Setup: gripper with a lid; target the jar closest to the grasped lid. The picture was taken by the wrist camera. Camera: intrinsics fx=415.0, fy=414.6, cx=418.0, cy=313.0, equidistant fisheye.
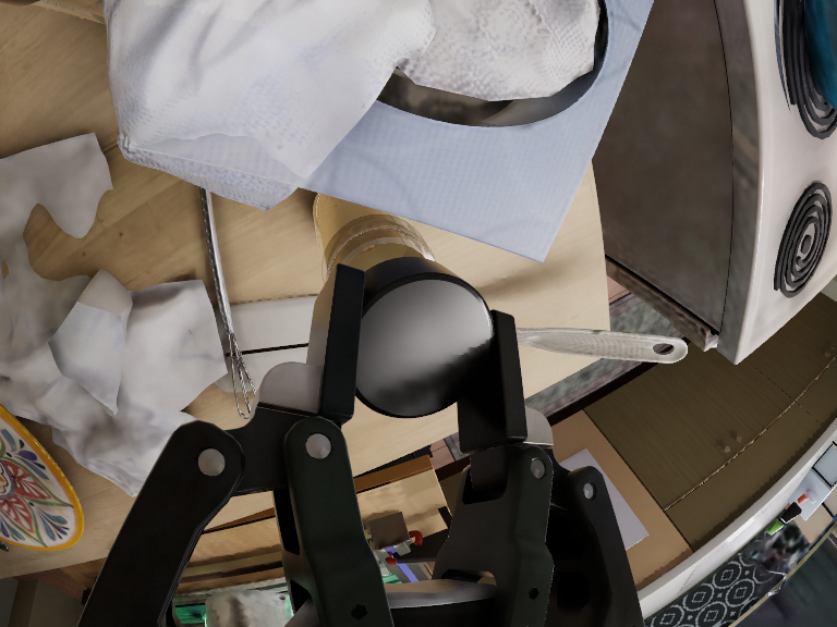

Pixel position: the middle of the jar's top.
(387, 290)
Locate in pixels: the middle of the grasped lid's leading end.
(404, 328)
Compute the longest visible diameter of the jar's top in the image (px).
111 px
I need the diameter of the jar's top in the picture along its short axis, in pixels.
96 px
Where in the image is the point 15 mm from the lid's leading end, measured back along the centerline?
(422, 350)
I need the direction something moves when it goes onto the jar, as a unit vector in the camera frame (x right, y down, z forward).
[-0.26, -0.48, 0.84]
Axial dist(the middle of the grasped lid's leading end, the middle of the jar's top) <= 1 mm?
No
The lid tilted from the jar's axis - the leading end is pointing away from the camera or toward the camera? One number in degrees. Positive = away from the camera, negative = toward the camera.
6
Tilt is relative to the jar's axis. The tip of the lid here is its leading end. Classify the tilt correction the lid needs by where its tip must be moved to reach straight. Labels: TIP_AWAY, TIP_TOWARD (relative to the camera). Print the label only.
TIP_TOWARD
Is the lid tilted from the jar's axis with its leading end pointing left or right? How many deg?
Left, 7 degrees
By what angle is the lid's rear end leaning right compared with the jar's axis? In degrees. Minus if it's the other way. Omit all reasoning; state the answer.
7
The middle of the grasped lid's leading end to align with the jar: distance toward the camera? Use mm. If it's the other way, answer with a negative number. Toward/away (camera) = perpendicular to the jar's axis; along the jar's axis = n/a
2
